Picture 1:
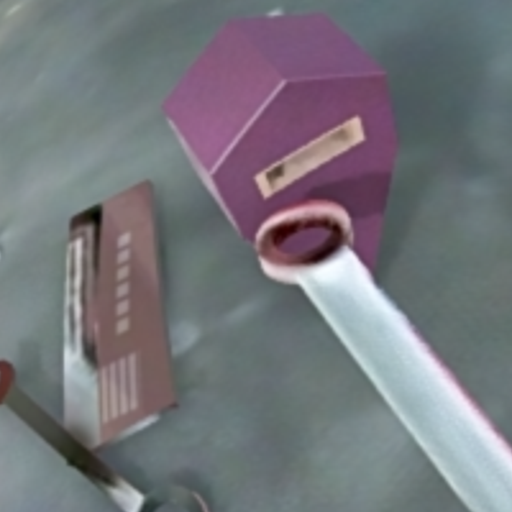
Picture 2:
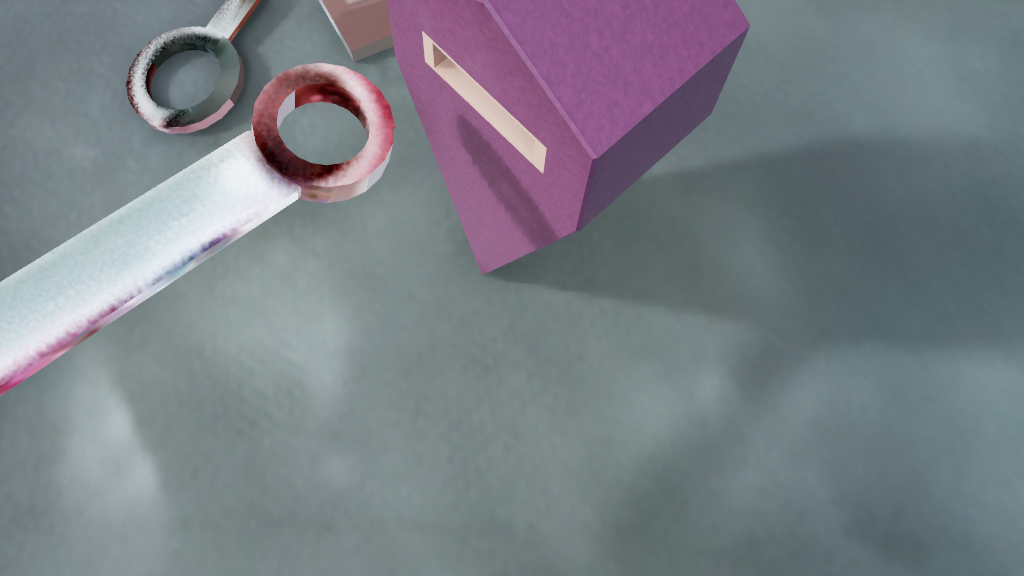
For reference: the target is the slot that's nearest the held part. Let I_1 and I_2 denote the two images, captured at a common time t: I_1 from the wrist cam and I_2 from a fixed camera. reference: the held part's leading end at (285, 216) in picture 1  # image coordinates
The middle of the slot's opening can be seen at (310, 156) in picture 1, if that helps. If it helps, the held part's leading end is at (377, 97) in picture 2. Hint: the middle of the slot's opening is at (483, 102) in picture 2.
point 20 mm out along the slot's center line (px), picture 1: (347, 199)
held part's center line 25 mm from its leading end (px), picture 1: (327, 269)
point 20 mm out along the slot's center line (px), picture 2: (395, 174)
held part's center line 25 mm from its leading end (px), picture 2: (259, 173)
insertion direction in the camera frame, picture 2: [0.72, -0.64, 0.25]
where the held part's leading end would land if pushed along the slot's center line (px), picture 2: (428, 57)
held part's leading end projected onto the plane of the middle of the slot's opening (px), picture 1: (265, 190)
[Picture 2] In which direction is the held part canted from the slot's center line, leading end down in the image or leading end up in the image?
down
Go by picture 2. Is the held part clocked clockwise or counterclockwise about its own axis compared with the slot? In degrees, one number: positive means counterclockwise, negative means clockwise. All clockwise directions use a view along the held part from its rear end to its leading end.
-7
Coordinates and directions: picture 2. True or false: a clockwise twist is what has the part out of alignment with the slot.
True
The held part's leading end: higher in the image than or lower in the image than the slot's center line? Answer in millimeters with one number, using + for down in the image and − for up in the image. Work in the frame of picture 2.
-11.8
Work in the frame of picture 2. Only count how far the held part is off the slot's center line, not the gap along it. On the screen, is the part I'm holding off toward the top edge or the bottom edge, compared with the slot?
top
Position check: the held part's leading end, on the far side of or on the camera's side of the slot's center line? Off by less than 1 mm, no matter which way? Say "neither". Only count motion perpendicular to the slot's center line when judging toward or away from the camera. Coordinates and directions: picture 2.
far side
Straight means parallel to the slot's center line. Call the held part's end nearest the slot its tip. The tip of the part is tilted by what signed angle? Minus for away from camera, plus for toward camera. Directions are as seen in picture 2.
-8°
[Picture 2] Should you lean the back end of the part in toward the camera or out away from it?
away
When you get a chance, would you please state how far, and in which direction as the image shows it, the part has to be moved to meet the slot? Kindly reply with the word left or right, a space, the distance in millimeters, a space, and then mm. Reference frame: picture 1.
right 14.2 mm
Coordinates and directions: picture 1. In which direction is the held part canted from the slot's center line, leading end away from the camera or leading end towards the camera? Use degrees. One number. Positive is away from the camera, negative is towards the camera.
9
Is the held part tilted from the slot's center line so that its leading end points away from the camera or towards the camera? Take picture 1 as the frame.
away
